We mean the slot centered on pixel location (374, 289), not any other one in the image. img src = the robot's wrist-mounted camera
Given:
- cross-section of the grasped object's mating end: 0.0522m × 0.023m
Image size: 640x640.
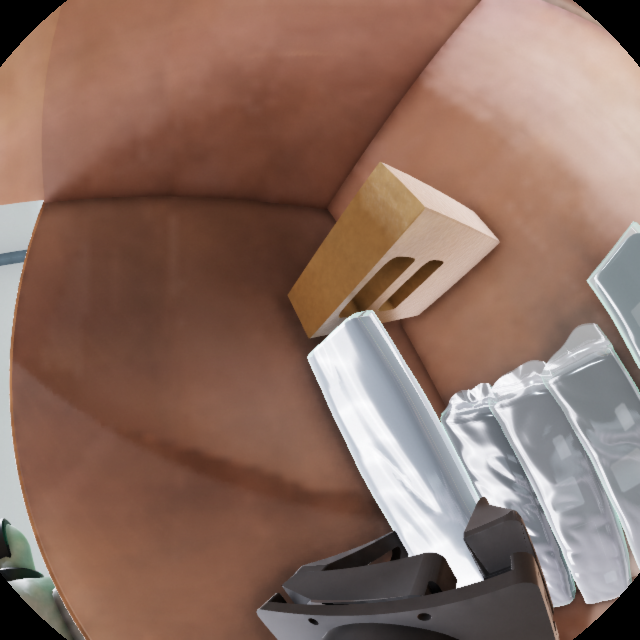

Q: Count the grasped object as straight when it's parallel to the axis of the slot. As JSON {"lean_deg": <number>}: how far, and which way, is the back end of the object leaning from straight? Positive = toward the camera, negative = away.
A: {"lean_deg": -2}
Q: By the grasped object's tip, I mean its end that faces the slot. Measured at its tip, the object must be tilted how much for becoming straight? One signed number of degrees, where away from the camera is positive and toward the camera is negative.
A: +2°
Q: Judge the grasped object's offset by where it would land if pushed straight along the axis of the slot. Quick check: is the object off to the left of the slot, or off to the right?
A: It's off to the left.
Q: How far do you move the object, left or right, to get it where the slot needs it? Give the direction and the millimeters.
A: 31.8 mm right
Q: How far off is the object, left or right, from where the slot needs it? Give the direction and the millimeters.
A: 31.8 mm left
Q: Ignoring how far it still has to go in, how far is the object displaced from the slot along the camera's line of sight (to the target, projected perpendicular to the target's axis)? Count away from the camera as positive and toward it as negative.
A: +20.4 mm
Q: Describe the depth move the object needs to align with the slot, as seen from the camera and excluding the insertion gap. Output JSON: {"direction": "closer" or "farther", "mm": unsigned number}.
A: {"direction": "closer", "mm": 20.4}
